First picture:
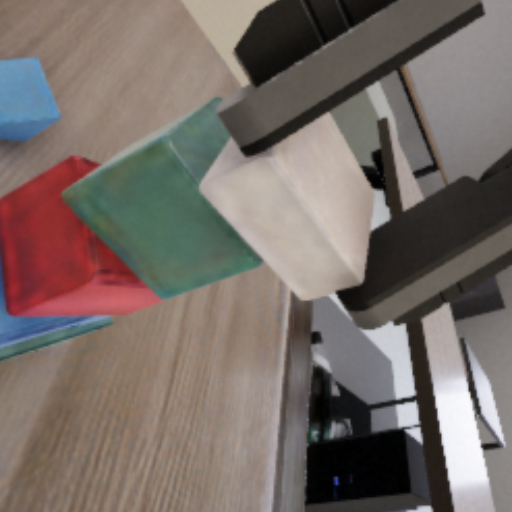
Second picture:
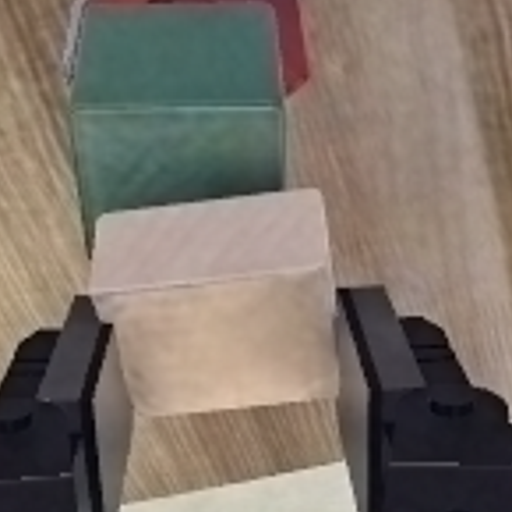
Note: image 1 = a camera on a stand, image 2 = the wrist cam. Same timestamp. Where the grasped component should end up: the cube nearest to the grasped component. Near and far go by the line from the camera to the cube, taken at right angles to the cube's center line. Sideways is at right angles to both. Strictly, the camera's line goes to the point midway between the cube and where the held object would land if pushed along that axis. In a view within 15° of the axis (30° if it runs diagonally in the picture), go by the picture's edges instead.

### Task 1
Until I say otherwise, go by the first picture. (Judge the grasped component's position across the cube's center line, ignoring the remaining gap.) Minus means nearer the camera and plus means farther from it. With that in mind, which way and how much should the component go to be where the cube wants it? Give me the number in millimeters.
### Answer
+6 mm
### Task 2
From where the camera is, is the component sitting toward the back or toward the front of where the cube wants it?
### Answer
front
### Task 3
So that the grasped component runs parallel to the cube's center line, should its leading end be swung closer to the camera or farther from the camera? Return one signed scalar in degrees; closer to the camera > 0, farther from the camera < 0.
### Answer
6
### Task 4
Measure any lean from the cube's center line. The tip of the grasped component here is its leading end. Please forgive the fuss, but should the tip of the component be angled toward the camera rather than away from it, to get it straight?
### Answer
Yes
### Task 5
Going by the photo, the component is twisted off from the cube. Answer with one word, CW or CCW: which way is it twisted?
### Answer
CCW
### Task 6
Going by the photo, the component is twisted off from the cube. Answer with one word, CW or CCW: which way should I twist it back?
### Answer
CW
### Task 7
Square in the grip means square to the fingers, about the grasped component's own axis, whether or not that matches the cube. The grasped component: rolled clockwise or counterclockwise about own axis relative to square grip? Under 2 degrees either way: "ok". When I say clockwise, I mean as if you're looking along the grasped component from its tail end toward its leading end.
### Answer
counterclockwise
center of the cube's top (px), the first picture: [241, 177]
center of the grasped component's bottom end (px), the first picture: [275, 204]
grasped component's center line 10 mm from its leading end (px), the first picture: [316, 188]
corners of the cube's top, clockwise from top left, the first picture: [161, 136], [222, 92], [291, 202], [262, 269]
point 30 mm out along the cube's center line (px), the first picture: [366, 118]
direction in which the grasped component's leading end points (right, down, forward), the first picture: [-0.88, 0.24, 0.42]
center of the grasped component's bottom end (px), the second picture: [223, 268]
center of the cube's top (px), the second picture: [181, 191]
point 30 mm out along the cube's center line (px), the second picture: [179, 344]
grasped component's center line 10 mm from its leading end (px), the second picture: [224, 322]
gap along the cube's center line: 7 mm
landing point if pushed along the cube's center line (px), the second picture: [222, 233]
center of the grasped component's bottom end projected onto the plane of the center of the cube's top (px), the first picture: [245, 217]
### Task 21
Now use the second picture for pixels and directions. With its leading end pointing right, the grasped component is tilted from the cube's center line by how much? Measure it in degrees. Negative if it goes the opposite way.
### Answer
0
